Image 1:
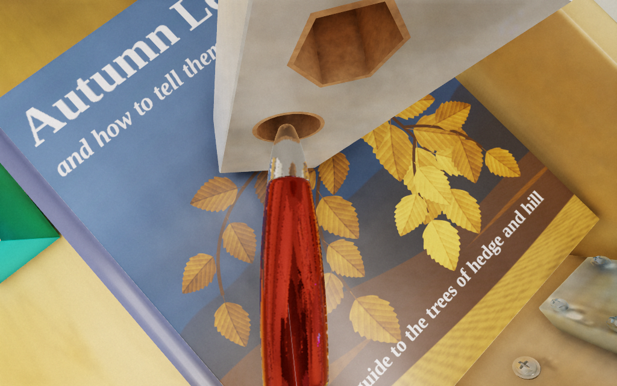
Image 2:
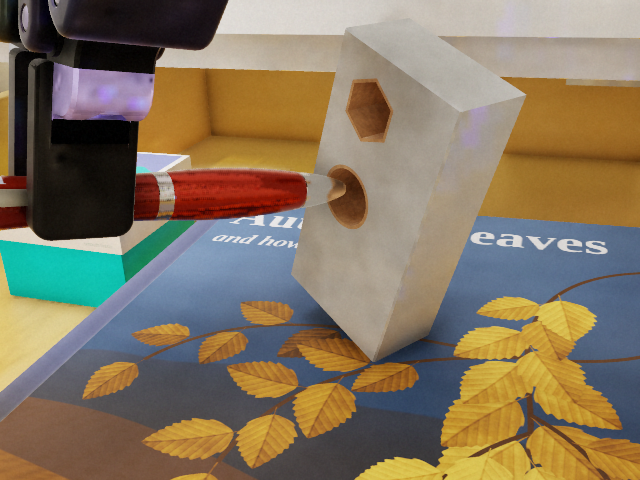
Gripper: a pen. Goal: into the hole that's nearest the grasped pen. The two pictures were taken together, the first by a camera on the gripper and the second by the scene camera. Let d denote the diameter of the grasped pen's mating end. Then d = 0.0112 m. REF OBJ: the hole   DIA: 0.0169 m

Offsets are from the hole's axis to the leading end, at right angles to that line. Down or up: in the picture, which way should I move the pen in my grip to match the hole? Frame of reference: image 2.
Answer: down
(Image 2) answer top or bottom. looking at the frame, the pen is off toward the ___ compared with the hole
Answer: top
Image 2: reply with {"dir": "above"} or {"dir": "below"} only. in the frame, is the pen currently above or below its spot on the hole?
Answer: {"dir": "above"}
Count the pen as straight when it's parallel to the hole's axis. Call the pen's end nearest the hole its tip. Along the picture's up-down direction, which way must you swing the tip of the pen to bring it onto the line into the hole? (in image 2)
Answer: Upward
